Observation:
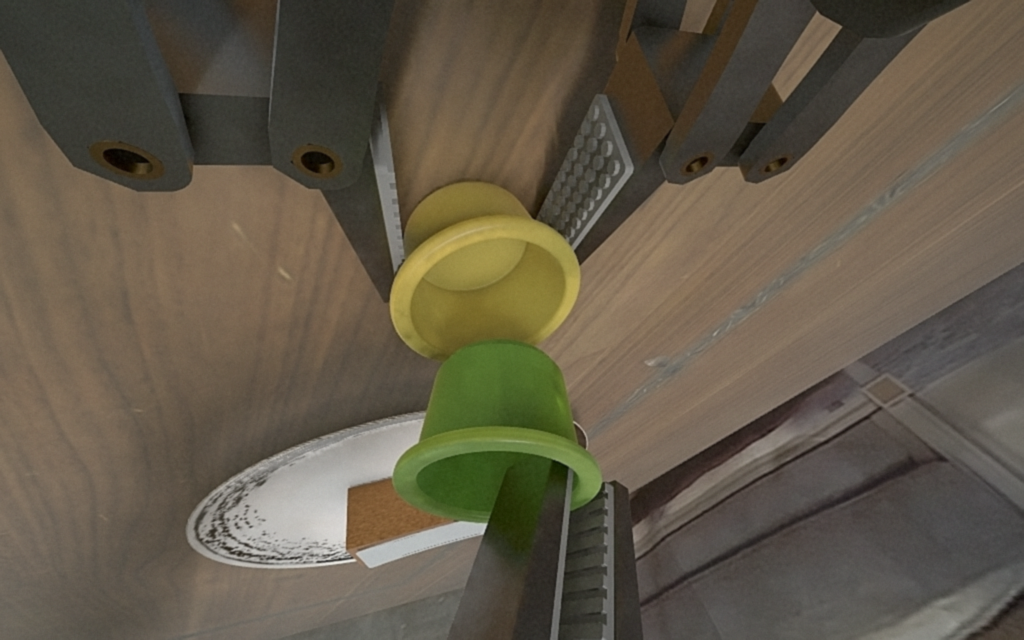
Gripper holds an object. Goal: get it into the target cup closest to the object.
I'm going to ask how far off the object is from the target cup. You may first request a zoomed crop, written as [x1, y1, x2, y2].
[360, 210, 730, 580]
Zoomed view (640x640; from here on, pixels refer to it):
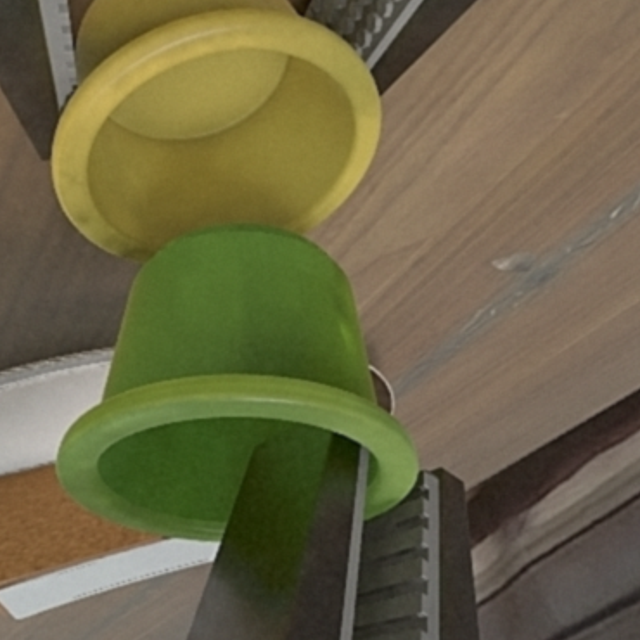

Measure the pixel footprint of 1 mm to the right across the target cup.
6.1

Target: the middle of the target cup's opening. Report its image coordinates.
[229, 170]

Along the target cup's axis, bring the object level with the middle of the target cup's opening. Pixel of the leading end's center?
[231, 253]

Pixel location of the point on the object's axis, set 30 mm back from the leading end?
[239, 455]

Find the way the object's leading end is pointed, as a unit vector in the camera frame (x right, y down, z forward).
[-0.01, -0.68, 0.73]

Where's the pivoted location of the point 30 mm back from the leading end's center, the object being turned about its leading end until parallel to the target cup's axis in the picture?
[293, 454]

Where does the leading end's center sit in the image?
[242, 290]

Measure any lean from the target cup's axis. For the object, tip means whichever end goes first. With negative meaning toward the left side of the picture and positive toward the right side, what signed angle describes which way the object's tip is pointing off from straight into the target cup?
+15°

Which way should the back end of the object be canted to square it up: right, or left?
It should be canted right.

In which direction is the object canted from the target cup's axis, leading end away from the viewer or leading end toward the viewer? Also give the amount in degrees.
Away, 7°

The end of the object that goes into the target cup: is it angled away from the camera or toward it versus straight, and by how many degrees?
Away from the camera, 7°

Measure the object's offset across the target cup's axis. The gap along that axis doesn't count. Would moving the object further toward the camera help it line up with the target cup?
Yes

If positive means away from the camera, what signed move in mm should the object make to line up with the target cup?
-22.3 mm

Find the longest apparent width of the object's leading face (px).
199 px

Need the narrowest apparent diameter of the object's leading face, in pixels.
122 px

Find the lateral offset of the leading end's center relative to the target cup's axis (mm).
22.7 mm
